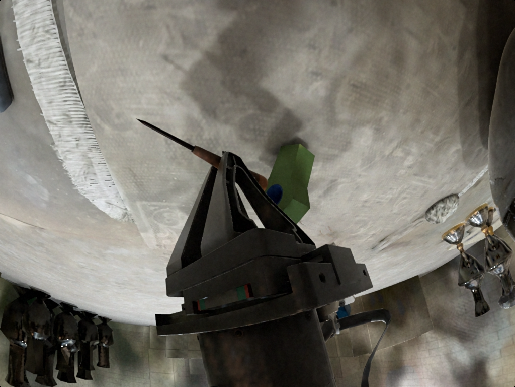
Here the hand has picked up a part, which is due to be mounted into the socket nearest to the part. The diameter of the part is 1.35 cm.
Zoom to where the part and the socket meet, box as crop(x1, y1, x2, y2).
crop(240, 130, 340, 230)
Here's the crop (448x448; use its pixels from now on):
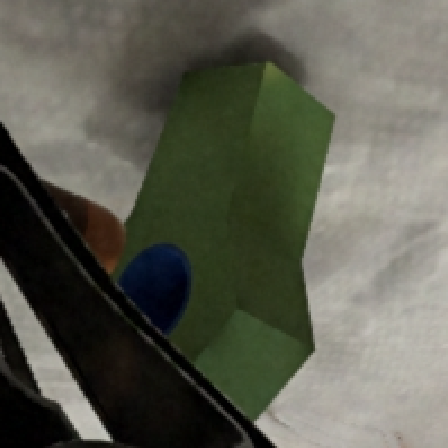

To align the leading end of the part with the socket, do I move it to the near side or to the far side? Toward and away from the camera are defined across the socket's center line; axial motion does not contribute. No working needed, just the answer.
Far side

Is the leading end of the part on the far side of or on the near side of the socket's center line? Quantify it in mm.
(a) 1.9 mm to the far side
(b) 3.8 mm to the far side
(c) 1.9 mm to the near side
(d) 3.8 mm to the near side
d
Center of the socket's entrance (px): x=149, y=296
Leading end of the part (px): x=104, y=253
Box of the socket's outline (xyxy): [113, 249, 186, 344]
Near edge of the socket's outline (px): x=179, y=312
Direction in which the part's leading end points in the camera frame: [0.69, 0.35, 0.63]
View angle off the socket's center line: 50.2°
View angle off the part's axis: 50.5°
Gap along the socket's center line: 16.2 mm
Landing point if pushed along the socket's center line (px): x=169, y=286
